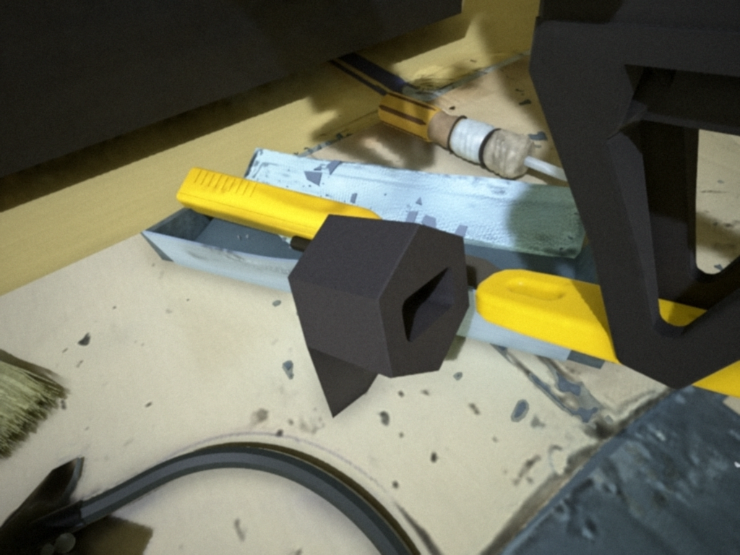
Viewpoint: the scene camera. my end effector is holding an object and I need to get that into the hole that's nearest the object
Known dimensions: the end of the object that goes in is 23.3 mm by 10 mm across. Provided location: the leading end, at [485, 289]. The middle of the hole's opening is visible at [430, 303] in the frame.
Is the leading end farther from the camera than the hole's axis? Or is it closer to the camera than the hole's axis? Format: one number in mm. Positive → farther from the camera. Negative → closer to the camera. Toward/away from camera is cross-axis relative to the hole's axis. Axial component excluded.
+16.5

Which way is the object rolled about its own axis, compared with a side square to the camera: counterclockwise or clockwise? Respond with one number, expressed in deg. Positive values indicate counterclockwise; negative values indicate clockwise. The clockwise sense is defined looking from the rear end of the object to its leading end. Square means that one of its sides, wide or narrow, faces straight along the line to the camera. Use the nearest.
+33

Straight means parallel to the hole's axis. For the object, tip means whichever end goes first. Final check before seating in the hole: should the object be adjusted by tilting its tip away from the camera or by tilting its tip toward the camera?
It should be adjusted by tilting its tip 5° toward the camera.

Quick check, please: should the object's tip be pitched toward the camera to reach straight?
Yes

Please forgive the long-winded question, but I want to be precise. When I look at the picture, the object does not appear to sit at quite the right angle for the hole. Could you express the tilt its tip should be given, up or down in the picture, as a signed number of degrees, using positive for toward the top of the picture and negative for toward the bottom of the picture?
-4°

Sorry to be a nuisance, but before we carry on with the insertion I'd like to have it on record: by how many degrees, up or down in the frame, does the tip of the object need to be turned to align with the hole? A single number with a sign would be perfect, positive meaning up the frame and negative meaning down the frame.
-4°

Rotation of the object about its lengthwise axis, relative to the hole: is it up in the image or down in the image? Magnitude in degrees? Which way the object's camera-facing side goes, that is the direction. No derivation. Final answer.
0 deg
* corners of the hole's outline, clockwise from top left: [400, 303], [451, 263], [455, 303], [407, 346]
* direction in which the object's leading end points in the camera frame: [-0.68, -0.21, 0.71]
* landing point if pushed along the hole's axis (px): [460, 284]
